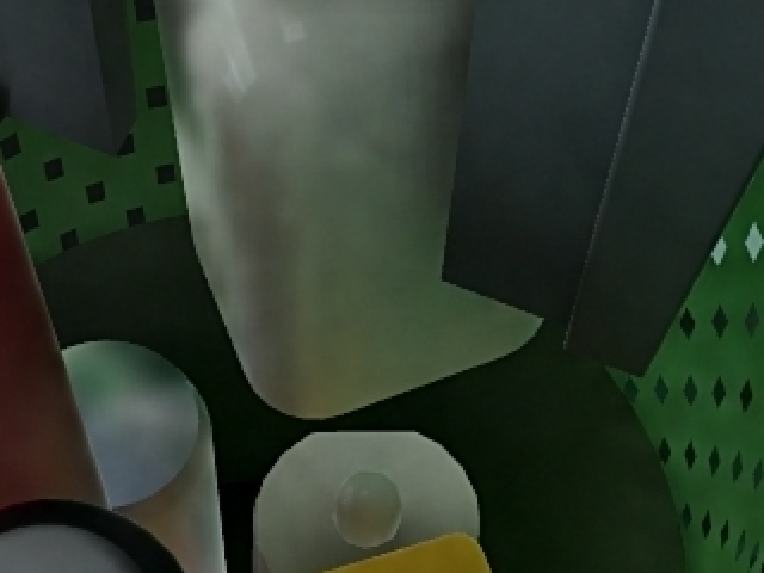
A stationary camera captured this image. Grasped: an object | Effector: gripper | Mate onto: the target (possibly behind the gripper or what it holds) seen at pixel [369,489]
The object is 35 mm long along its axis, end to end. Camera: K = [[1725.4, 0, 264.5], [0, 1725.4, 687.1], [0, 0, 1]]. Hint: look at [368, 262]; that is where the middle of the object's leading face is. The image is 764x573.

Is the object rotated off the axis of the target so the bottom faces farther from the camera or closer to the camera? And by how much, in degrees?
Farther, 4°
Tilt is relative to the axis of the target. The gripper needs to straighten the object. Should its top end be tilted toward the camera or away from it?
away
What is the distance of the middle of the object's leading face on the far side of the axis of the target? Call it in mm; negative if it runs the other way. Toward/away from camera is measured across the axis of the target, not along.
-1.3
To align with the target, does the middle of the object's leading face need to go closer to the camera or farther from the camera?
Farther
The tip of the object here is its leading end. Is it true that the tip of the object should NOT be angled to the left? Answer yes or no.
no
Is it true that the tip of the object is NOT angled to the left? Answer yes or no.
yes
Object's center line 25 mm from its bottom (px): [369, 26]
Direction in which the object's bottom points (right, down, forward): [0.06, 0.28, 0.96]
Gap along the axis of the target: 36.5 mm
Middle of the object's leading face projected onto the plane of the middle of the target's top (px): [354, 501]
